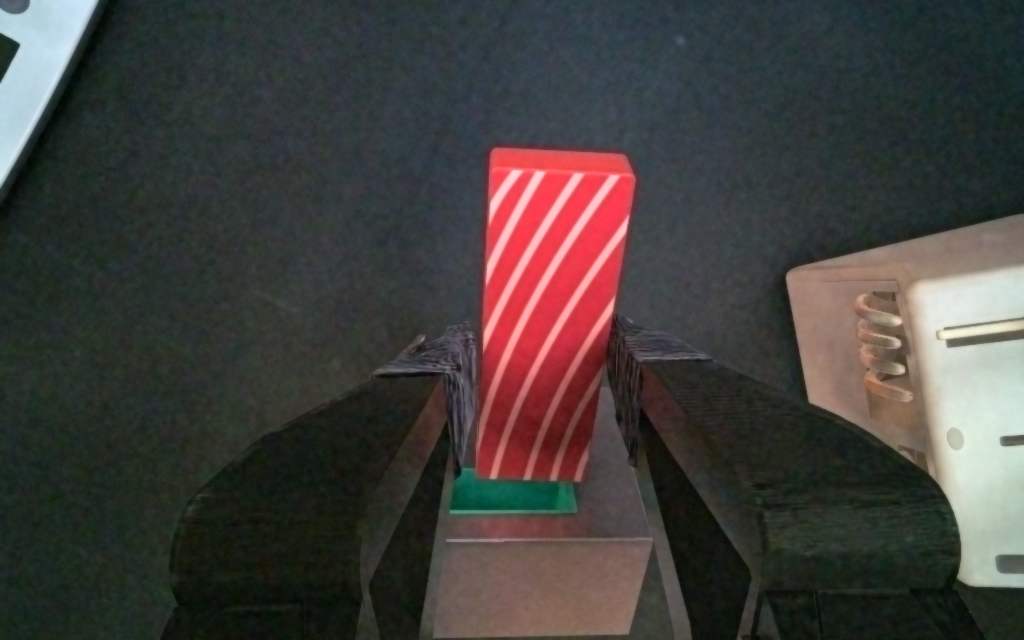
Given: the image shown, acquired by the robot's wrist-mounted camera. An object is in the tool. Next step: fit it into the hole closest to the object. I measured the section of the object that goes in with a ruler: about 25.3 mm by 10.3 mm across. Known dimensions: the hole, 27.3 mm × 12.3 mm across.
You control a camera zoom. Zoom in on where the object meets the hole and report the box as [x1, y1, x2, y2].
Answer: [220, 130, 710, 620]
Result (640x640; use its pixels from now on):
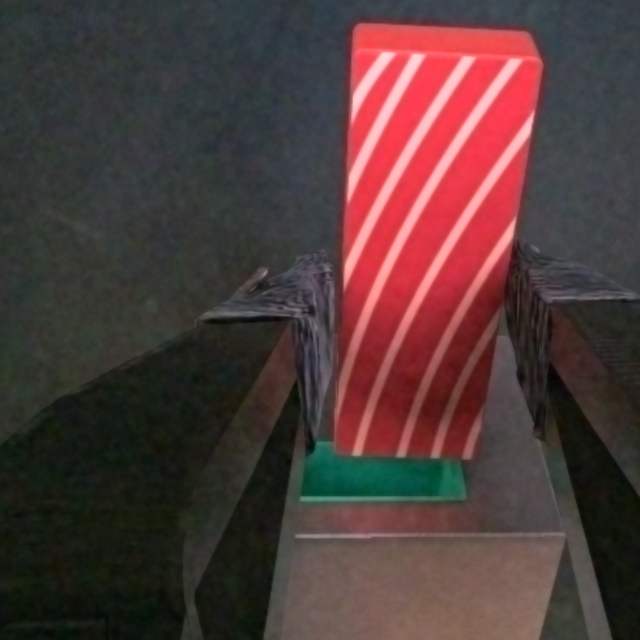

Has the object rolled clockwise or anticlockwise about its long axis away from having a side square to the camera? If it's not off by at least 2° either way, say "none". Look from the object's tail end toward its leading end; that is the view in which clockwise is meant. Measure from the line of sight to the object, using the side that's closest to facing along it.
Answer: Anticlockwise

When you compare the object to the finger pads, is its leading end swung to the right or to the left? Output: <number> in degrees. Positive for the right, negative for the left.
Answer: -5

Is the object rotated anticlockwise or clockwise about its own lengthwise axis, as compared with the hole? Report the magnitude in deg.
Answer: Clockwise, 2°

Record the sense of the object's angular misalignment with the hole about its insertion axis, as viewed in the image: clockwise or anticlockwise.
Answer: clockwise

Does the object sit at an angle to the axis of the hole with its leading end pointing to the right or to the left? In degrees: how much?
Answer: 0°

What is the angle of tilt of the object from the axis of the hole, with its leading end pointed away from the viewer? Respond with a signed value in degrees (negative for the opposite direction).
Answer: 0

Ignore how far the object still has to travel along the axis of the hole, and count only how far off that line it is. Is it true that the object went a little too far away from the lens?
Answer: Yes

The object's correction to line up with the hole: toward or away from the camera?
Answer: Toward

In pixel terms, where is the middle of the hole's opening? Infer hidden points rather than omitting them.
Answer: (375, 470)

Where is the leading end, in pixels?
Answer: (404, 437)

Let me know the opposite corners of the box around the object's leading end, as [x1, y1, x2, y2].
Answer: [333, 415, 476, 461]

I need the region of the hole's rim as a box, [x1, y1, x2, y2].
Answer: [299, 445, 455, 496]

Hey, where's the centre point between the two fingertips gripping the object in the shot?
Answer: (421, 268)

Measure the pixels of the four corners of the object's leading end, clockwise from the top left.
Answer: (334, 415), (470, 419), (476, 461), (333, 457)

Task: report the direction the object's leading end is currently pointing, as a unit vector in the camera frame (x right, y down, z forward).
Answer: [-0.06, 0.83, 0.56]

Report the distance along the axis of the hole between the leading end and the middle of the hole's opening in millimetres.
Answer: 5.0 mm

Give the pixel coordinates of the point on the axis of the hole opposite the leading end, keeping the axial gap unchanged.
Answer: (377, 450)

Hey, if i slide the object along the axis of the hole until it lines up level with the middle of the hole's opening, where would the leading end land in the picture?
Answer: (402, 457)
